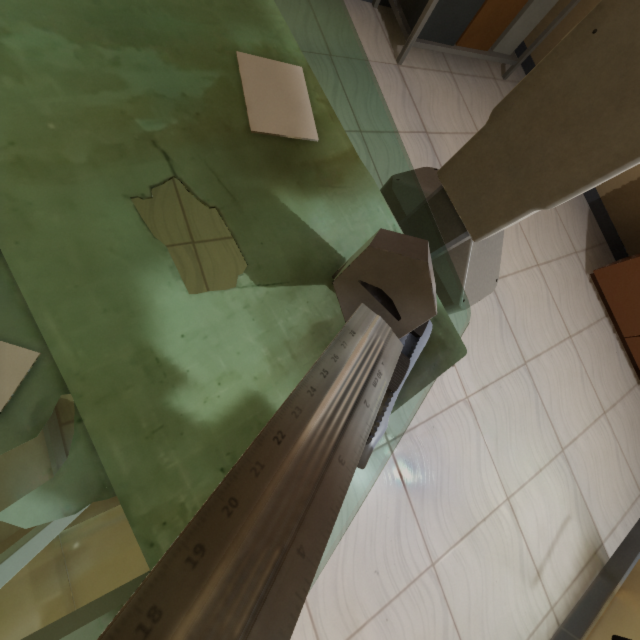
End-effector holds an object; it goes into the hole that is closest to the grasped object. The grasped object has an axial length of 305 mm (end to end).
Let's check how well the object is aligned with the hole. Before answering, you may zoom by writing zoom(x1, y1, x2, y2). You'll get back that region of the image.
zoom(200, 200, 540, 540)
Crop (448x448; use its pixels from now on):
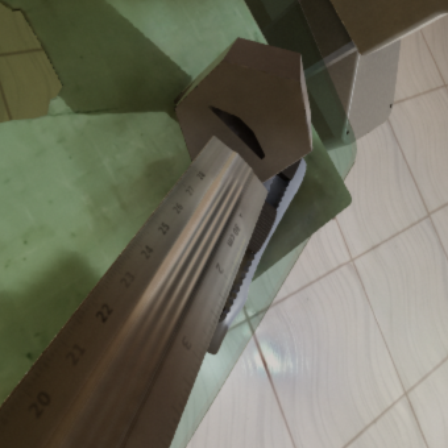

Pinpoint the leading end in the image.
(242, 163)

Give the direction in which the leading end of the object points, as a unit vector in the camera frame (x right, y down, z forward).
[0.44, -0.46, 0.77]

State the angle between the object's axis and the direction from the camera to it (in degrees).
32°

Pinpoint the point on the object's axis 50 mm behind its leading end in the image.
(197, 243)

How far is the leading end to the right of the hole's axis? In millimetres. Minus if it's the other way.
+4.7

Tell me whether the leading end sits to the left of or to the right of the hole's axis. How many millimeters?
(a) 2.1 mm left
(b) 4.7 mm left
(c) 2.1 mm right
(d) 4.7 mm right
d

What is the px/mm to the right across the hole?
2.2

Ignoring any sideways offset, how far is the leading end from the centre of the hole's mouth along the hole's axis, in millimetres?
27.6 mm

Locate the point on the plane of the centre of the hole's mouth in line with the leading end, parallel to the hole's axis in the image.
(250, 133)

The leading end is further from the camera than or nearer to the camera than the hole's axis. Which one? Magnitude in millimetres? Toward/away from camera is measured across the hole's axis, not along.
Further, 0.7 mm

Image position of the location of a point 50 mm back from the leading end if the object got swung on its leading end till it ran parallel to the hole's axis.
(219, 249)

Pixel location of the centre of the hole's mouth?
(240, 129)
